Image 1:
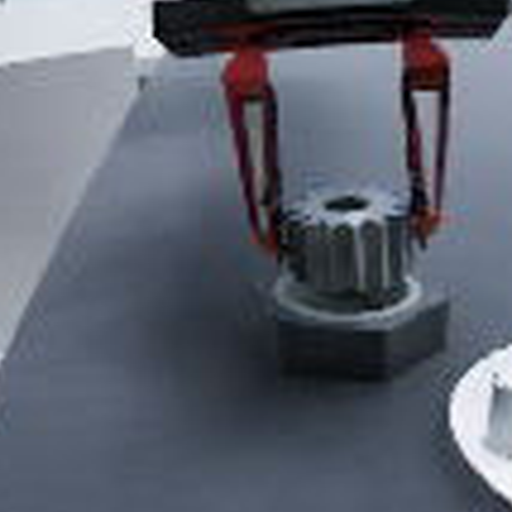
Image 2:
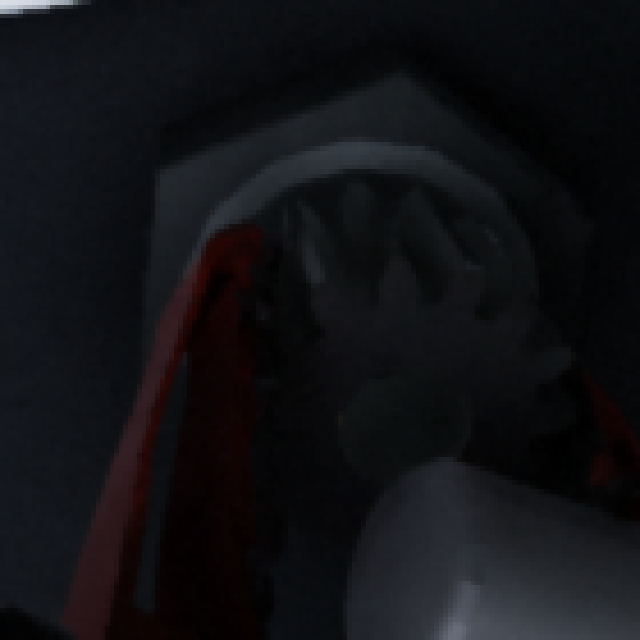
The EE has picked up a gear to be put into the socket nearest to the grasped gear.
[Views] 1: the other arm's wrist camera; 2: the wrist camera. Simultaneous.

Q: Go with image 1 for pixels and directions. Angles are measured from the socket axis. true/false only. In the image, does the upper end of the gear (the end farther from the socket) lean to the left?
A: true

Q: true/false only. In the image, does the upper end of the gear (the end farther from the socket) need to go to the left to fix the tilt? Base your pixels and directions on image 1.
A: false

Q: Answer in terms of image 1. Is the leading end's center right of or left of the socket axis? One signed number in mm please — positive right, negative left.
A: 1.8

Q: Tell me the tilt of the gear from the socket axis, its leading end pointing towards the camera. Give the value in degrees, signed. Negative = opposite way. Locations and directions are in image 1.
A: 0

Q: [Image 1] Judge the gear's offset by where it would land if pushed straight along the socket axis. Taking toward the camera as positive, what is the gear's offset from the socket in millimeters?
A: 1.4 mm
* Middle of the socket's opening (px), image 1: (347,288)
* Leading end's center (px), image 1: (352,268)
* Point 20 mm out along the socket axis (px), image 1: (347,238)
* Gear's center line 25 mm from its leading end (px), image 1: (347,205)
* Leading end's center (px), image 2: (363,331)
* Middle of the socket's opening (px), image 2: (362,317)
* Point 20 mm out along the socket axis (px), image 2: (381,383)
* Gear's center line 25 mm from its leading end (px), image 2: (405,427)
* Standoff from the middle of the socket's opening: 8.8 mm
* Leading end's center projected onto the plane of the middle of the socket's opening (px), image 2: (356,304)
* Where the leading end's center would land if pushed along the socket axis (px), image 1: (352,290)
